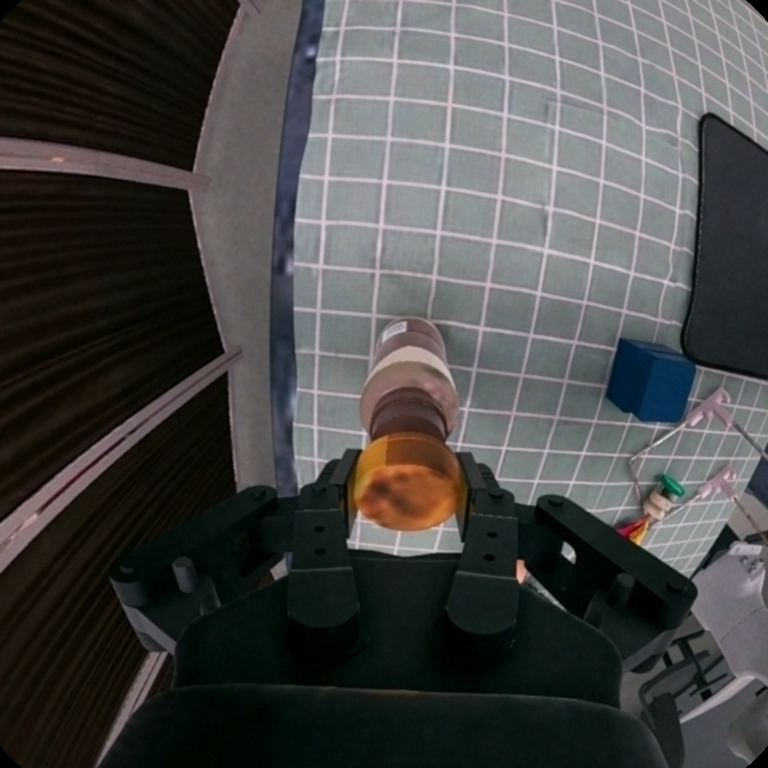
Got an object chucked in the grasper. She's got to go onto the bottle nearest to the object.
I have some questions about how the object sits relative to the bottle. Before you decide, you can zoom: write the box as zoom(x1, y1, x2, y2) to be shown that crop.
zoom(290, 350, 510, 570)
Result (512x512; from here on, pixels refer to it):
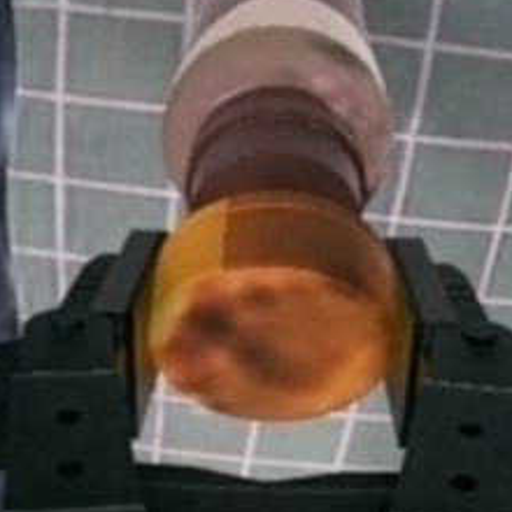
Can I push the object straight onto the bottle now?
Not yet. Swing the object's tail end 10° towards the camera, pivoting on its leading end. Move the object 3.6 mm away from the camera. Then guide it straight on.
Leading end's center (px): (275, 281)
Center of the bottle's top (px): (274, 230)
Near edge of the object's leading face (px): (275, 190)
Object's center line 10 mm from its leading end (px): (273, 324)
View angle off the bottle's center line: 31°
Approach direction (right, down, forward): [0.06, -0.36, 0.93]
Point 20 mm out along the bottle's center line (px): (274, 290)
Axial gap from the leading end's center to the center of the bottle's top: 22.5 mm
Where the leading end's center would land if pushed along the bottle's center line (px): (275, 214)
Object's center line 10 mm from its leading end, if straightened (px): (274, 316)
